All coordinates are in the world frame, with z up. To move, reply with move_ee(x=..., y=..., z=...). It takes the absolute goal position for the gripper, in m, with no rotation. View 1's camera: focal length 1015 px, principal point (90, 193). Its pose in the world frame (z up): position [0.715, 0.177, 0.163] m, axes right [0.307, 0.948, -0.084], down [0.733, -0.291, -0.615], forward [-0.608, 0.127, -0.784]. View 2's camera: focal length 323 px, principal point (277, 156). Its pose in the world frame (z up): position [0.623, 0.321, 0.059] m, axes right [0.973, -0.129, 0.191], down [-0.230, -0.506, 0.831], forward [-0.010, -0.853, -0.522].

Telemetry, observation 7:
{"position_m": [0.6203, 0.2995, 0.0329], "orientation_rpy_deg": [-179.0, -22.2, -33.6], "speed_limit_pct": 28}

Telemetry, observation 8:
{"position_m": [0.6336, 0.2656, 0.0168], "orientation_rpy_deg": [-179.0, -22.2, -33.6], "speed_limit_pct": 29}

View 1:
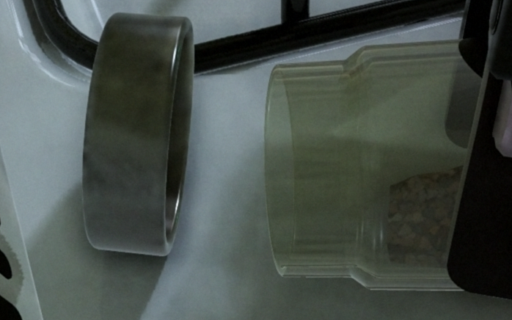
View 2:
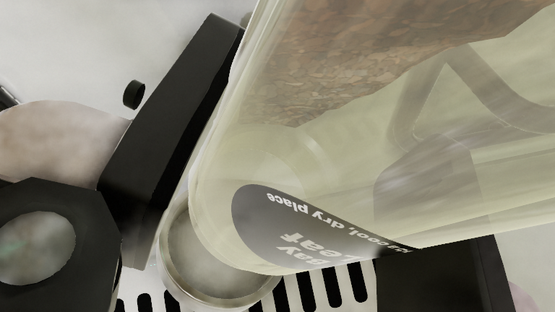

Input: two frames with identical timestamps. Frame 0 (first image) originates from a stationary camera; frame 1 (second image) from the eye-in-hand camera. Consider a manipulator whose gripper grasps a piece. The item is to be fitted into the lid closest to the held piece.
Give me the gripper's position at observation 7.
[0.6203, 0.2995, 0.0329]
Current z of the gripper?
0.0168
